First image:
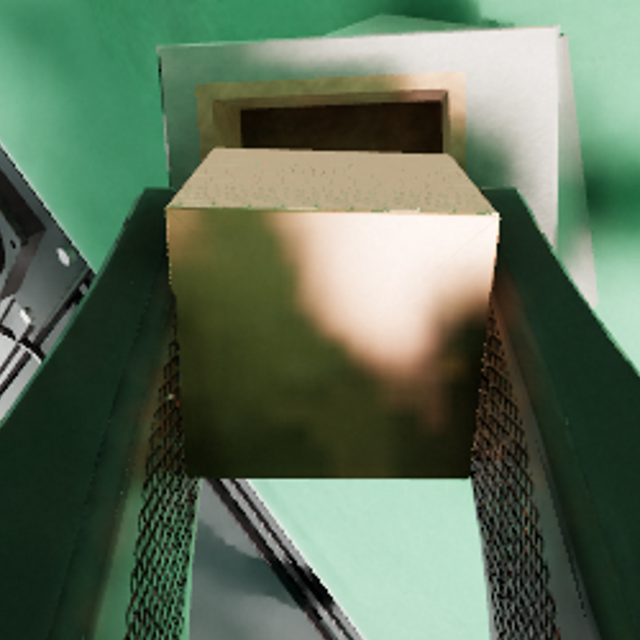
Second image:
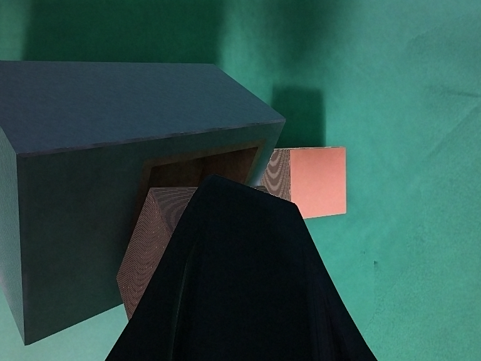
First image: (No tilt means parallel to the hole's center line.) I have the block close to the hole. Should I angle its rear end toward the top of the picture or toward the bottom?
Top

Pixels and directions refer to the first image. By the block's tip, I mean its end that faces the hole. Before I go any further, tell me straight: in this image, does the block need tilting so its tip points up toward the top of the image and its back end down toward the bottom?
No

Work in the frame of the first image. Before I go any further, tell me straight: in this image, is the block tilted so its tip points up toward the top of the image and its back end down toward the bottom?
Yes

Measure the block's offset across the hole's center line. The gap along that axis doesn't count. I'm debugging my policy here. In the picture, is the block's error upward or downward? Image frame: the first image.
Downward

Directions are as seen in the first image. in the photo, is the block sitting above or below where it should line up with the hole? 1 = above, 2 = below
2

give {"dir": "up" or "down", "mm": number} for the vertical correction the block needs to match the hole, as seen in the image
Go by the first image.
{"dir": "up", "mm": 6.3}

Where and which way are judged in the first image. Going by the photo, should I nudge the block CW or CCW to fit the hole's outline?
Nudge it 4.4° CCW.

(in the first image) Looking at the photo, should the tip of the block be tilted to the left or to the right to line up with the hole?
To the right.

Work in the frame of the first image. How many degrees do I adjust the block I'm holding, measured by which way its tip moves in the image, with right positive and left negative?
5.5°

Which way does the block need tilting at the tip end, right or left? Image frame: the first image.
Right
